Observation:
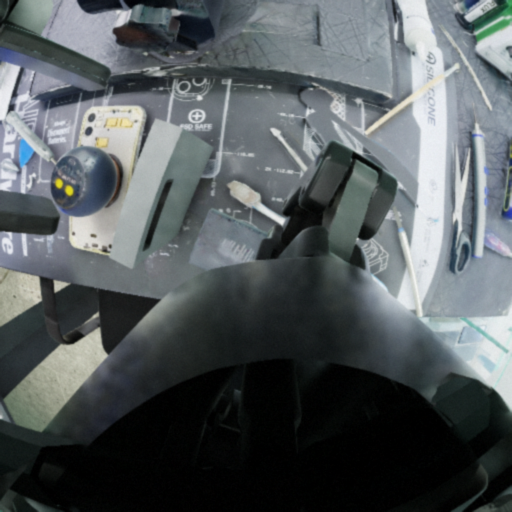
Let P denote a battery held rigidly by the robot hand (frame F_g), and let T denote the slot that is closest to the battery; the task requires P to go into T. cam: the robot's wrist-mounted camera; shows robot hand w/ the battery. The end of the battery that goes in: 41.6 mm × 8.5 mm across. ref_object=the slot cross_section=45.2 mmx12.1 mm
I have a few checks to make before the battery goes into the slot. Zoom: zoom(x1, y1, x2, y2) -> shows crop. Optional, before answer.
zoom(140, 150, 280, 290)
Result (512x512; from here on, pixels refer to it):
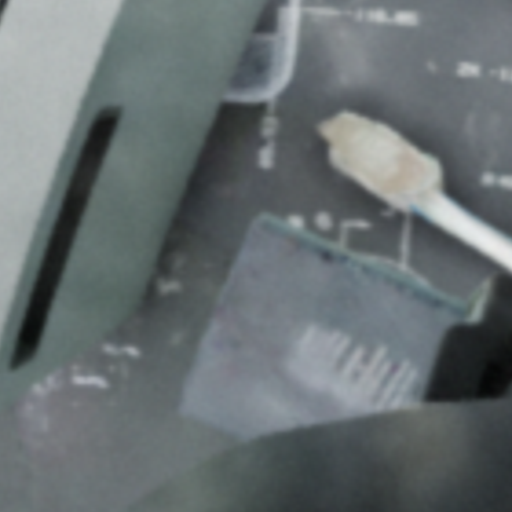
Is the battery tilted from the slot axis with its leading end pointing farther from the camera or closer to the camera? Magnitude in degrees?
Closer, 1°
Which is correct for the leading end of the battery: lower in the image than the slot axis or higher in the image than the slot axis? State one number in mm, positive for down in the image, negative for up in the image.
0.4
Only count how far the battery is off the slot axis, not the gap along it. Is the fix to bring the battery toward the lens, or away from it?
Toward the lens, 19.2 mm.
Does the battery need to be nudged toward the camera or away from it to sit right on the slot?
Toward it
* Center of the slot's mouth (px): (61, 241)
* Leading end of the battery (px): (212, 312)
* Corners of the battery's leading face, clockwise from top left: (249, 215), (258, 209), (181, 398), (170, 413)
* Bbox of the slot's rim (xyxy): [9, 116, 119, 366]
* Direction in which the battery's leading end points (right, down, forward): [-0.91, -0.41, -0.12]
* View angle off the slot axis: 72°
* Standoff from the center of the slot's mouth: 26.9 mm
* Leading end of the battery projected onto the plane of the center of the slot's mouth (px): (88, 255)
